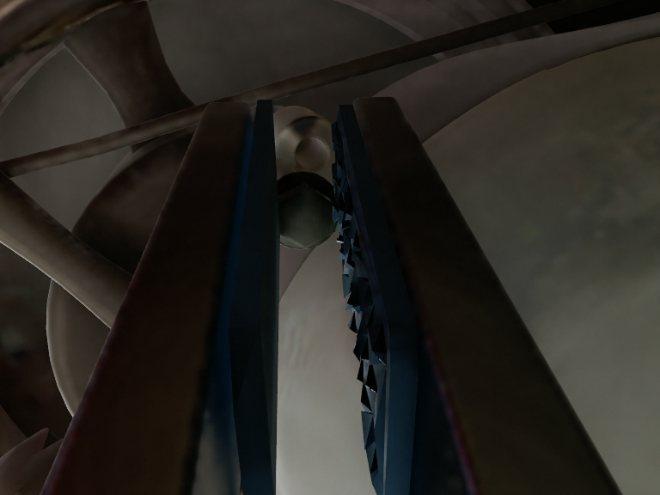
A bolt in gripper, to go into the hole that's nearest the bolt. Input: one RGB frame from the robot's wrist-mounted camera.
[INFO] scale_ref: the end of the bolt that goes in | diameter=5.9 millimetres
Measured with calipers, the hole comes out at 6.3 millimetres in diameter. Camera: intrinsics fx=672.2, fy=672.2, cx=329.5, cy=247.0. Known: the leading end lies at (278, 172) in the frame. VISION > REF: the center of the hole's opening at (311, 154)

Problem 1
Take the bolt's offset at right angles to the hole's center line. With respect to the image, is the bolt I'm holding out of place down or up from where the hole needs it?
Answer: down
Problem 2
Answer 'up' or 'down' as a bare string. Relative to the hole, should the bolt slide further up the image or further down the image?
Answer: up
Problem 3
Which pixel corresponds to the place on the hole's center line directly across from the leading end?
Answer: (311, 154)
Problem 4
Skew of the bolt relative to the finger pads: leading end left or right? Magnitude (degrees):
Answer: left, 7°
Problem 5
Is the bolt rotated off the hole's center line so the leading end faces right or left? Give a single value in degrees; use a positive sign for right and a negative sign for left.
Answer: 0
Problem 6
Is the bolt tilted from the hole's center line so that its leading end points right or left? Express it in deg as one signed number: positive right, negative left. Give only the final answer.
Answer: 0
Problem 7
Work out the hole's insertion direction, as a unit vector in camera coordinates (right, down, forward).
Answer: [-0.18, -0.28, 0.94]
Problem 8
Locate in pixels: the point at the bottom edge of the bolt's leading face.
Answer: (279, 187)
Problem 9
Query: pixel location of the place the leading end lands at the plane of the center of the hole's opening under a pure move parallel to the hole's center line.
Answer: (278, 172)
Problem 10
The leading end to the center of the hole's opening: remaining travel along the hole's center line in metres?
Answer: Hard to tell when looking along the axis: roughly 0.0000 to 0.0080 m. A look from the side would settle it.
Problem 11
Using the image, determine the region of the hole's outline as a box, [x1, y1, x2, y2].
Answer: [295, 137, 327, 170]
